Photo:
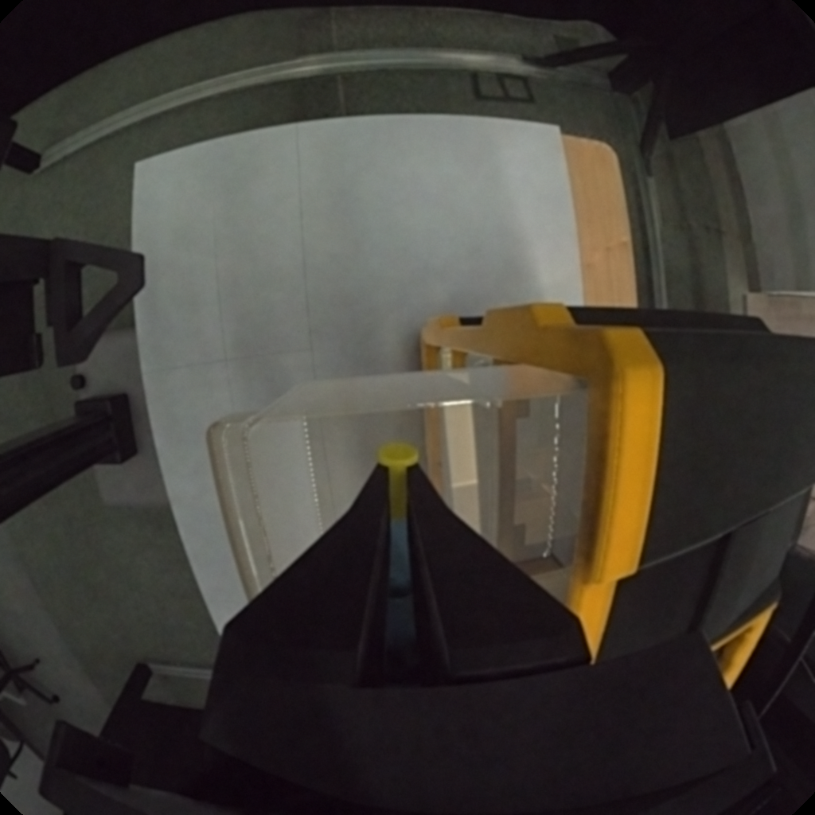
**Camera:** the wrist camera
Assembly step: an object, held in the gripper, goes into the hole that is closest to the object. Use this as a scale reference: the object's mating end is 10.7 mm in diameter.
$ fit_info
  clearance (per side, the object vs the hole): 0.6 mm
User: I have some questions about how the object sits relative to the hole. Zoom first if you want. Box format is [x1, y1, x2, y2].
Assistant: [290, 340, 560, 610]
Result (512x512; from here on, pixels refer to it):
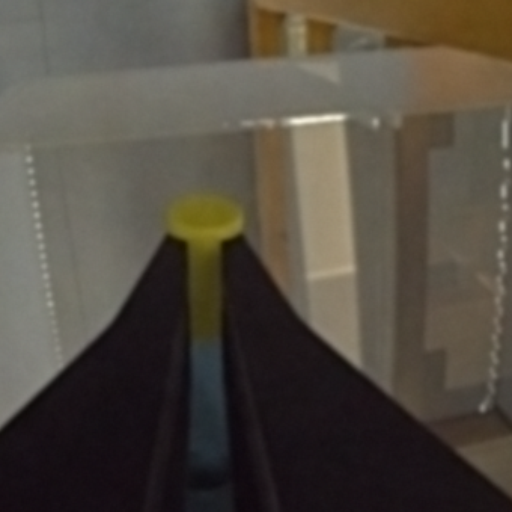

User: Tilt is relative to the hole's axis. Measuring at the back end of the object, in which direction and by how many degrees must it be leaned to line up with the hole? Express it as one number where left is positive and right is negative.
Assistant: +4°

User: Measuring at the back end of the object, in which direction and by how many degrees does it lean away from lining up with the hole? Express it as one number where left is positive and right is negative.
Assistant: -4°

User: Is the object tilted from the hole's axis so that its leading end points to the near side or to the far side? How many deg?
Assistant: Far side, 10°

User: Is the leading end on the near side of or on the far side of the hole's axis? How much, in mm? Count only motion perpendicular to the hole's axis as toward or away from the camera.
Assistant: Far side, 5.6 mm

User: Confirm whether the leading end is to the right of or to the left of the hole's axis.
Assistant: Right

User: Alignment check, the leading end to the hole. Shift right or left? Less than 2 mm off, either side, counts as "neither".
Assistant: neither
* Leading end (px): (201, 336)
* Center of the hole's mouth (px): (202, 470)
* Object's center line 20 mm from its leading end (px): (204, 233)
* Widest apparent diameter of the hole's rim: 67 px
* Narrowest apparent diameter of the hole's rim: 41 px
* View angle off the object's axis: 52°
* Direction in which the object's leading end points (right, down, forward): [-0.03, 0.93, 0.37]
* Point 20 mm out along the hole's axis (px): (195, 375)
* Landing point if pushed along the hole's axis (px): (208, 451)
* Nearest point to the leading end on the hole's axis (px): (194, 353)
